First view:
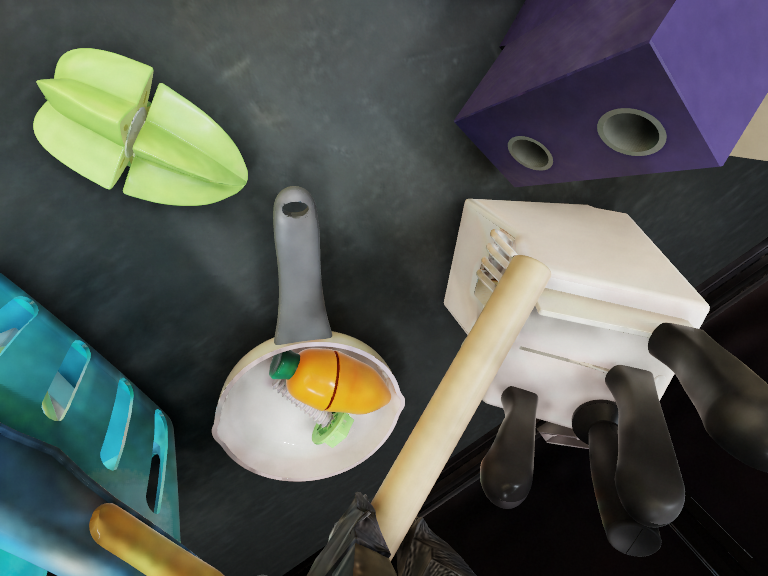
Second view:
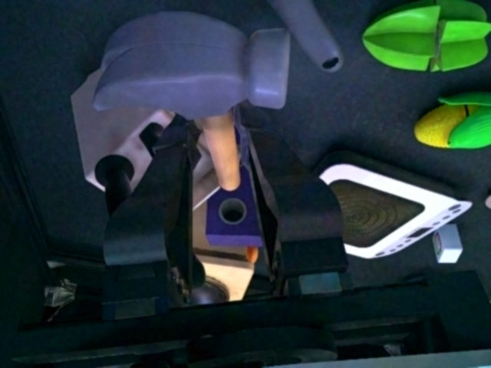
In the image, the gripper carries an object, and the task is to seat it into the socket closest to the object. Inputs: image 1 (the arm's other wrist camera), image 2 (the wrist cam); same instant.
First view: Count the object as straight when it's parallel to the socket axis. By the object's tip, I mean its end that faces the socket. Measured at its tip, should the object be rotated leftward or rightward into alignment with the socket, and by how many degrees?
Rightward, 3°
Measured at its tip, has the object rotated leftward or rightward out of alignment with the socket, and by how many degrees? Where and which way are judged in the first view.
Leftward, 3°
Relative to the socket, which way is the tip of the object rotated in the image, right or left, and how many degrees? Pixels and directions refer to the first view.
Left, 3 degrees
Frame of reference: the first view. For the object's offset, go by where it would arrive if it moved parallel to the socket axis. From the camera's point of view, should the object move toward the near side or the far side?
Toward the near side.
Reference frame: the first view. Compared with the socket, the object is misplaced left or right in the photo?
Left
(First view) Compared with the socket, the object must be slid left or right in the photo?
Right
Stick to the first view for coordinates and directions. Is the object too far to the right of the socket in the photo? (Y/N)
N
